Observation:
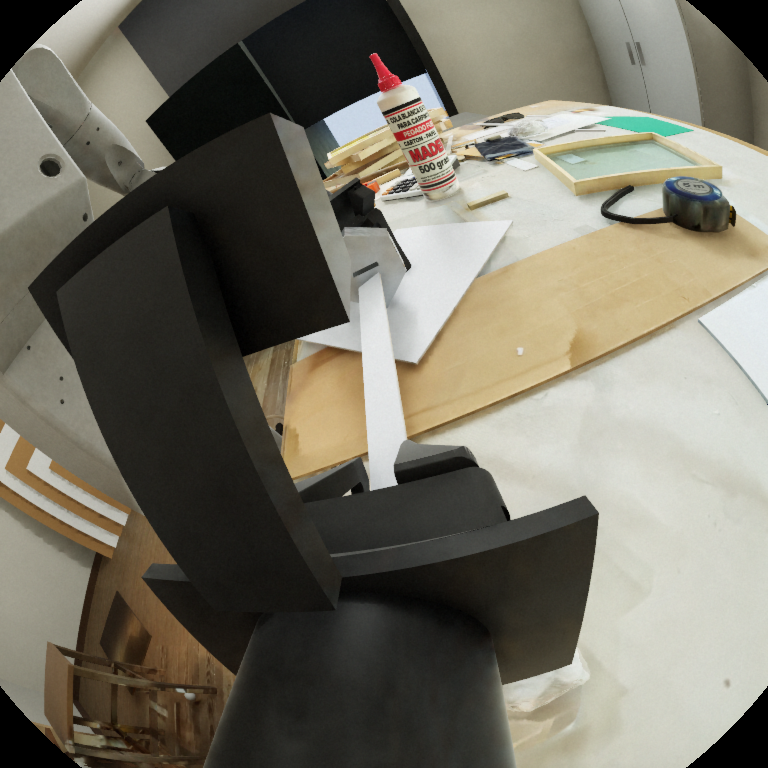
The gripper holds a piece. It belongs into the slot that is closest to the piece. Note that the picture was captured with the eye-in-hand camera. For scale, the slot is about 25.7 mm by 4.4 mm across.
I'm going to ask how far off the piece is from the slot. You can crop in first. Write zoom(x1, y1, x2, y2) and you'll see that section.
zoom(300, 230, 410, 340)
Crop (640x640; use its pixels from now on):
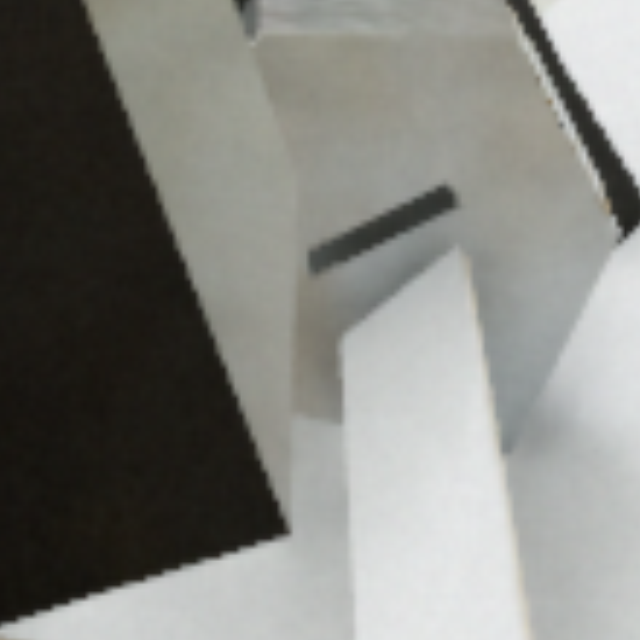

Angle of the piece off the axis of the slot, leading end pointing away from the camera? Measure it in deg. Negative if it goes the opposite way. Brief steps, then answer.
If it were straight, the piece would be seen about 28° from end-on
It's seen about 29° from end-on
Its tail end leans 29 - 28 = 1° further from the camera, so its leading end points nearer to the camera
Answer: -1

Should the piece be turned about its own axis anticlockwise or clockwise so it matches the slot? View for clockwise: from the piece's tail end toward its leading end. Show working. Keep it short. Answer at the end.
Across its leading end, its midline runs from (345, 343) to (462, 250)
Matched to the slot, that would run from (334, 329) to (473, 265)
So it's rolled about 15° anticlockwise
Answer: clockwise

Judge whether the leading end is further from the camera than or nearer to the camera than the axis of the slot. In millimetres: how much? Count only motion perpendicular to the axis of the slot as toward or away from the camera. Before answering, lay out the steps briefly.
Leading end at (403, 297), slot at (378, 230)
Gap along the axis ≈ 3.2 mm
Pushed straight in, it lands at (401, 288)
Its miss has a component of 59.9 px further from the camera
Scale that way ≈ 5.8 px/mm
Offset = 59.9 / 5.8 = 10.3 mm
Answer: further, 10.3 mm
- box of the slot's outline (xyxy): [295, 182, 461, 278]
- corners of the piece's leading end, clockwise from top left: (340, 338), (457, 246), (467, 255), (350, 347)
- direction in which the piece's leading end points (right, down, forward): [-0.09, -0.72, 0.69]
